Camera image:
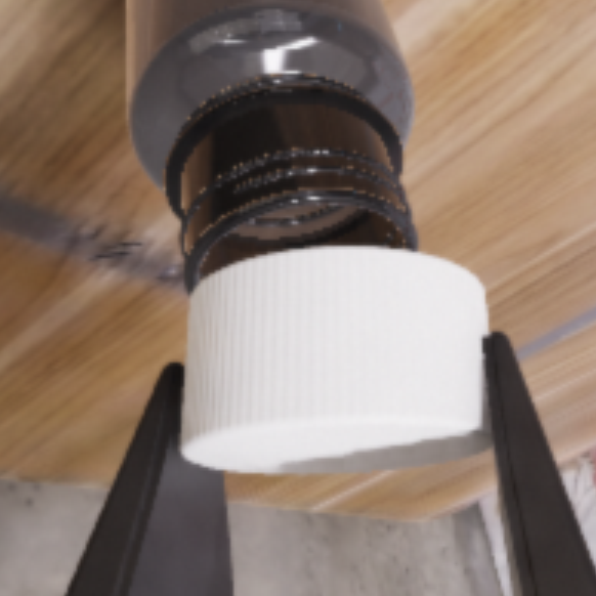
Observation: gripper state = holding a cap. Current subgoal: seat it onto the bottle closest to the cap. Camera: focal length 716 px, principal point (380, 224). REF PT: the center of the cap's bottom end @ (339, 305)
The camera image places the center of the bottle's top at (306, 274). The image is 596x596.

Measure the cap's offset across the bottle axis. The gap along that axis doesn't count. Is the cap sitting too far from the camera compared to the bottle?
No
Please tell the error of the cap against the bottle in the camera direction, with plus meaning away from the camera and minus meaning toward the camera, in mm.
-4.2 mm
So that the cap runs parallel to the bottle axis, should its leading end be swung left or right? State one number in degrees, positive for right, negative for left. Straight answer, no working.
-10
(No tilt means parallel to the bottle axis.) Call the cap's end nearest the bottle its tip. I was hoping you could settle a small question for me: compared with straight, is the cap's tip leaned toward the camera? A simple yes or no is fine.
Yes
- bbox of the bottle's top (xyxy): [184, 196, 420, 335]
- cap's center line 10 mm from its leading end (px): (340, 382)
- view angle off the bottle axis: 56°
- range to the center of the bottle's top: 10.1 cm
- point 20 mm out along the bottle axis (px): (331, 406)
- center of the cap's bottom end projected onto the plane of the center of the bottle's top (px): (327, 252)
